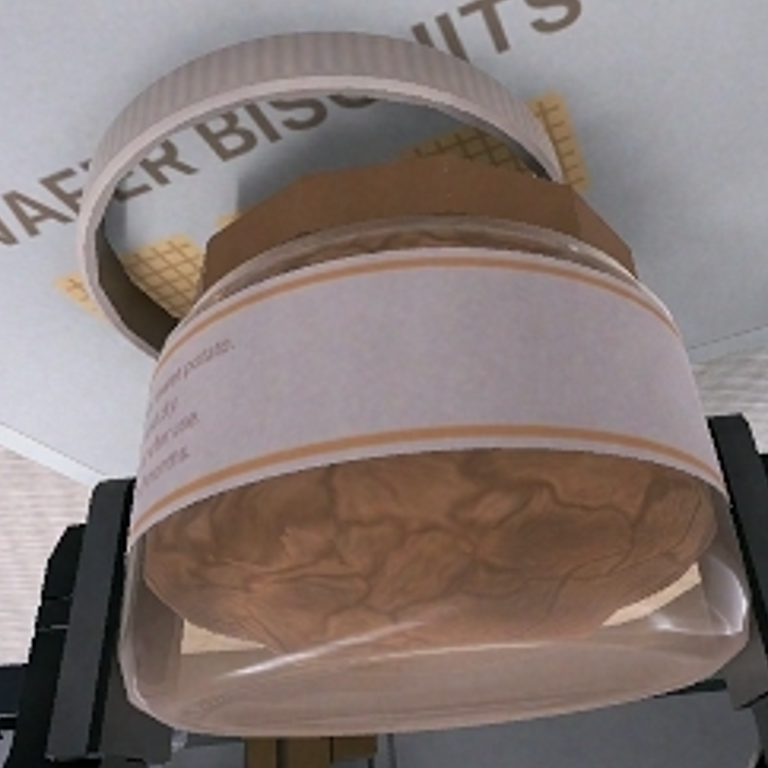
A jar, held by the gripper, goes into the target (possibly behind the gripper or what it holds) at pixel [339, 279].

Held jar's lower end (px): (417, 312)
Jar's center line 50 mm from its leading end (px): (437, 601)
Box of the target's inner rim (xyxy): [94, 97, 557, 395]
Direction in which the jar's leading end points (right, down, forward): [-0.09, -0.85, 0.52]
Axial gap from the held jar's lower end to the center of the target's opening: 5.2 mm
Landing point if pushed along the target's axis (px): (413, 289)
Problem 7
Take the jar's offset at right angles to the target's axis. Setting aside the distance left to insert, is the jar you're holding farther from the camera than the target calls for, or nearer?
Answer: Farther
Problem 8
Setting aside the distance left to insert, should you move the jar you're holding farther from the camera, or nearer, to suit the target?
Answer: Nearer
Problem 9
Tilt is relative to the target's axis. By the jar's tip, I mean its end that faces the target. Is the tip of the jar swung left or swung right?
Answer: It's swung right.
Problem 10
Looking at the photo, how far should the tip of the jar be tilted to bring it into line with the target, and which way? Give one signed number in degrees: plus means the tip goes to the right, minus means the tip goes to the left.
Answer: -3°
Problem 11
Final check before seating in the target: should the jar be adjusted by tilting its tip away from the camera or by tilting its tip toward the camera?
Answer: It should be adjusted by tilting its tip 3° away from the camera.
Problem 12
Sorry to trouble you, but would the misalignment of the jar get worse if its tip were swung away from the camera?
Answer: No
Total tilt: 4°
